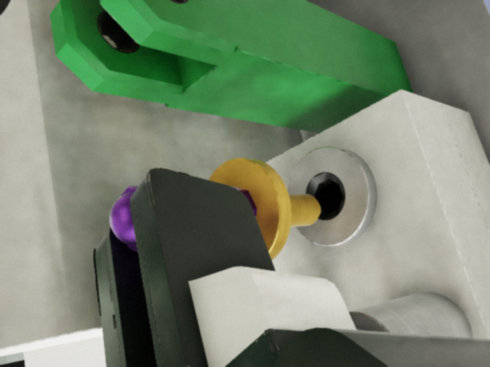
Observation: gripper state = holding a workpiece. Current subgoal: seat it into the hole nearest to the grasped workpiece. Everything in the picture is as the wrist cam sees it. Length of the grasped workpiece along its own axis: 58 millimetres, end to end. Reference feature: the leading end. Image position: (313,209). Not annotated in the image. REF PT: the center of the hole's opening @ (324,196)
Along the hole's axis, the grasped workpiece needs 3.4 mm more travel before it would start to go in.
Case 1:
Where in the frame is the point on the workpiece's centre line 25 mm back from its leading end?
(246,212)
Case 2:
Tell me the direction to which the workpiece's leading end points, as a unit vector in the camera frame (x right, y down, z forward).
[0.69, 0.01, 0.72]
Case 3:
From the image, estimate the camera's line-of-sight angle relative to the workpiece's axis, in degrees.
36
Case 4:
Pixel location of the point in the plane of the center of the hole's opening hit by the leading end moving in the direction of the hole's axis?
(321,209)
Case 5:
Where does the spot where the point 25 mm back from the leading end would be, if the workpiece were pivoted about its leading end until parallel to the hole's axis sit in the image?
(245,209)
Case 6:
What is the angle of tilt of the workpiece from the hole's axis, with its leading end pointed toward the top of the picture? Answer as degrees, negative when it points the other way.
1
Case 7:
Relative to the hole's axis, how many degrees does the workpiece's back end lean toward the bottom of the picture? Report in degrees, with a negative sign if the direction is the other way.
1
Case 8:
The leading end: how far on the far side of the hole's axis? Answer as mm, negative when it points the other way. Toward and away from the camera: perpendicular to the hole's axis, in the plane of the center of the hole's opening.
1
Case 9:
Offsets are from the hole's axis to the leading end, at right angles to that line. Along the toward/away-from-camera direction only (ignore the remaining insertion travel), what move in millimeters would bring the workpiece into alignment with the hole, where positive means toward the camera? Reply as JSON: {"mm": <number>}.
{"mm": 1}
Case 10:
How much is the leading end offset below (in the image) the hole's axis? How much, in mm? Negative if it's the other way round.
3
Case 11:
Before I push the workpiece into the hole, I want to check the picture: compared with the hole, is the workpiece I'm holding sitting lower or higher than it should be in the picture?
lower
